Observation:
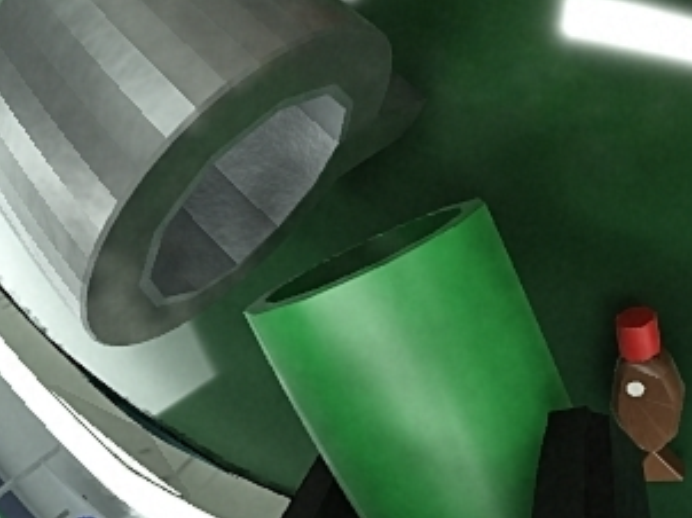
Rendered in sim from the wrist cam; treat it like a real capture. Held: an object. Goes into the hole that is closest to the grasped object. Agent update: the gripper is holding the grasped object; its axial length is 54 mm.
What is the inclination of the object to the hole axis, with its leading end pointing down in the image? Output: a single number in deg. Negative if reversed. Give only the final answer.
-22

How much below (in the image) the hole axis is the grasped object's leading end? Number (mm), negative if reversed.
-6.7

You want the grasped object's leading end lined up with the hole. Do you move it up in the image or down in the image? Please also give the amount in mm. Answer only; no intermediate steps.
6.7 mm down

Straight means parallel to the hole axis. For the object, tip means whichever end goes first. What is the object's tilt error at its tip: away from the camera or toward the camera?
The tip is off by 14° toward the camera.

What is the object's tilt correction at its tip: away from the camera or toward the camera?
The tip needs 14° away from the camera.

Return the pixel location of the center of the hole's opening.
(253, 202)

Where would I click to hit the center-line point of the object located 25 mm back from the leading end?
(421, 373)

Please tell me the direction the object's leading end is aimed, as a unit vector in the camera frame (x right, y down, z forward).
[-0.42, -0.91, -0.05]

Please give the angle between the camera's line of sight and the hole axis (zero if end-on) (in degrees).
71

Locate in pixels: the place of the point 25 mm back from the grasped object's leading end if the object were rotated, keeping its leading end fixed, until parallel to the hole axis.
(468, 347)

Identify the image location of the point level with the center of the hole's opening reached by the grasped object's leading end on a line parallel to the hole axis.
(281, 177)
